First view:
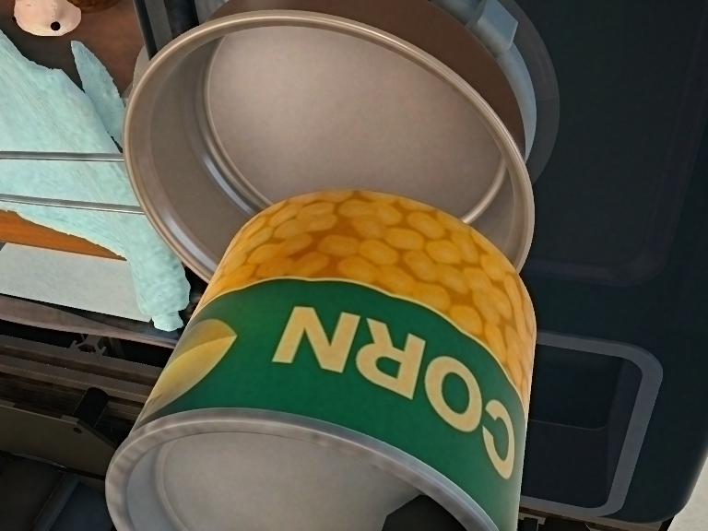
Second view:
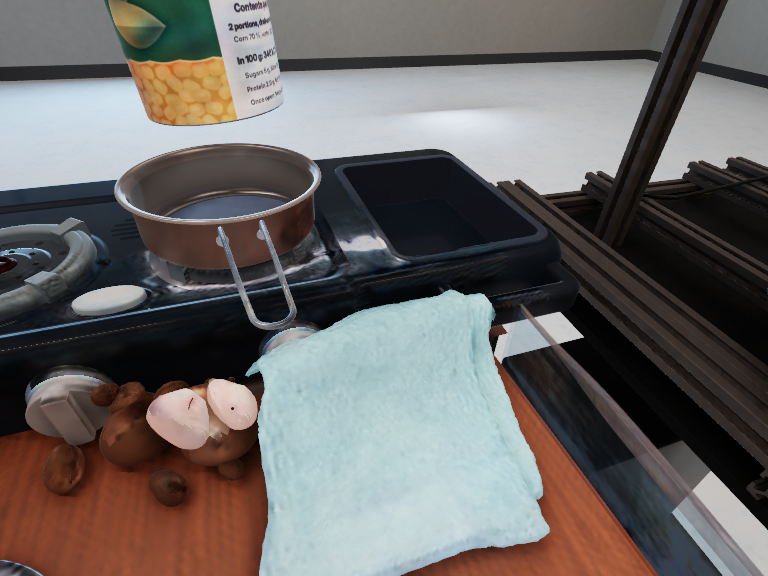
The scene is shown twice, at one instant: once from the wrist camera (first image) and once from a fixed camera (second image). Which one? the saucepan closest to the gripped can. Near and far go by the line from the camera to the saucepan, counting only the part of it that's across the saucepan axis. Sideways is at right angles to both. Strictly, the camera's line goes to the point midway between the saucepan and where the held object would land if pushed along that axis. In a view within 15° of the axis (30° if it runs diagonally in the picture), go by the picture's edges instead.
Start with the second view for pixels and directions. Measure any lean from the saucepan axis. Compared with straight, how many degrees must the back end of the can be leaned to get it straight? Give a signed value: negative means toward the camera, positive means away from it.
-2°
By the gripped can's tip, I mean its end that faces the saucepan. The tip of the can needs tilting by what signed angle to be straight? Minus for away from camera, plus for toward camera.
-2°
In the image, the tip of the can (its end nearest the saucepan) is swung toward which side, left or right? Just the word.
right
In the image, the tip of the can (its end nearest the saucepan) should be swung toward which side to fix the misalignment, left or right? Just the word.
left
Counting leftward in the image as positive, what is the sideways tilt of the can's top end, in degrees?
4°
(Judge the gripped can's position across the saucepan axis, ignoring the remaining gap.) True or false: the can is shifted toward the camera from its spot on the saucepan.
False
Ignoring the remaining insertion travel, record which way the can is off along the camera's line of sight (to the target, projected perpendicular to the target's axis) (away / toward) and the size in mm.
Away, 19.3 mm
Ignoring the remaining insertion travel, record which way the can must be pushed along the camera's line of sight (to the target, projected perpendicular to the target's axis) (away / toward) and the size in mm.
Toward, 19.3 mm
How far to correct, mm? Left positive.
3.7 mm
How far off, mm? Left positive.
-3.7 mm
